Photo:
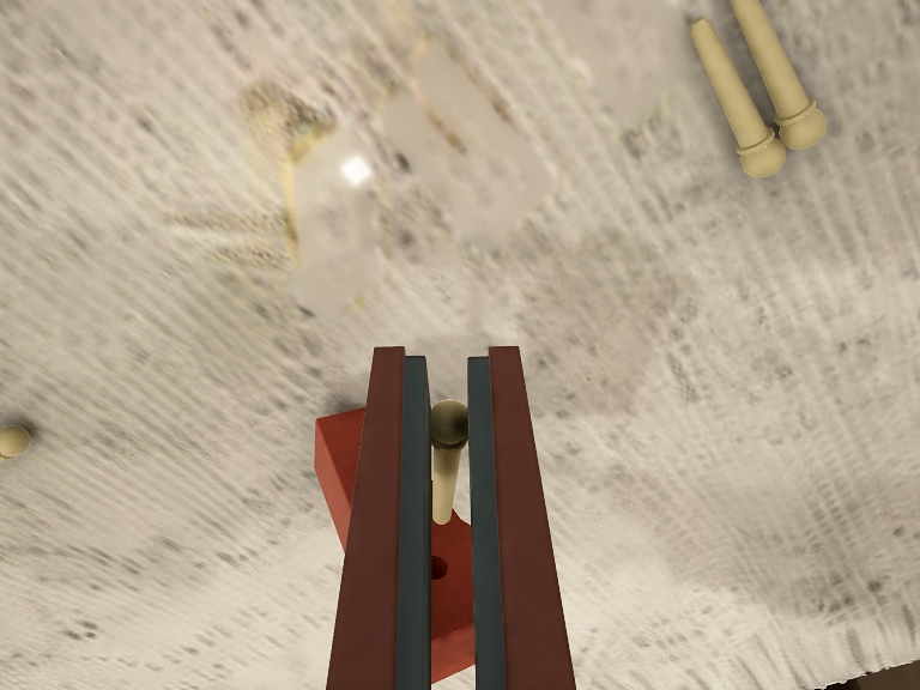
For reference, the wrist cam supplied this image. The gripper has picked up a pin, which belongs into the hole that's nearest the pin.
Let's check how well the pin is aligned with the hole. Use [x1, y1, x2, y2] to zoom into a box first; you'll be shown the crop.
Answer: [270, 390, 510, 630]
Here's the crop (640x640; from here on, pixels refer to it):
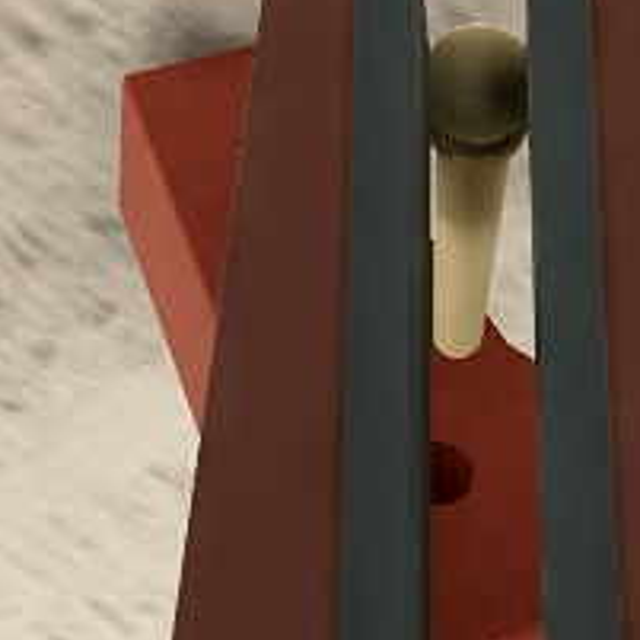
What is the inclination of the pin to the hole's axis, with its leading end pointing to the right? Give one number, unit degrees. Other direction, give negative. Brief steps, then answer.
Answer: Leading end at (456, 344)
30 mm back along its center line: (482, 47)
If it were straight, that would be at (521, 27)
The difference has a component of 34.5 px to the left
At about 16.59 px/mm, that's 34.5 / 16.59 = 2.1 mm
Its back end leans asin(2.1 / 30) = 4° that way, so its leading end points to the right
Answer: 4
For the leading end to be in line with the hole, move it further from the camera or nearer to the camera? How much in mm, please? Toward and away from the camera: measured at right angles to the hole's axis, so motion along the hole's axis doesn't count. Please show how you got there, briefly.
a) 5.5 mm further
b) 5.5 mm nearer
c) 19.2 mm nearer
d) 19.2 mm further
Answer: Leading end at (456, 344), hole at (438, 472)
Gap along the axis ≈ 7.1 mm
Pushed straight in, it lands at (443, 406)
Its miss has a component of 65.5 px further from the camera
Scale that way ≈ 11.81 px/mm
Offset = 65.5 / 11.81 = 5.5 mm
Answer: b
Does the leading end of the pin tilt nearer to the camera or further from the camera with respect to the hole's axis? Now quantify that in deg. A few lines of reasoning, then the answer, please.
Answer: Leading end at (456, 344)
30 mm back along its center line: (482, 47)
If it were straight, that would be at (521, 27)
The difference has a component of 25.6 px nearer to the camera
At about 11.06 px/mm, that's 25.6 / 11.06 = 2.3 mm
Its back end leans asin(2.3 / 30) = 4° that way, so its leading end points further from the camera
Answer: Further, 4°
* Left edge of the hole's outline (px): (402, 464)
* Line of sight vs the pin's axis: 35°
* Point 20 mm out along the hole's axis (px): (478, 285)
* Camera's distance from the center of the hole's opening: 13.4 cm
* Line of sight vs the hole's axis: 35°
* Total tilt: 6°
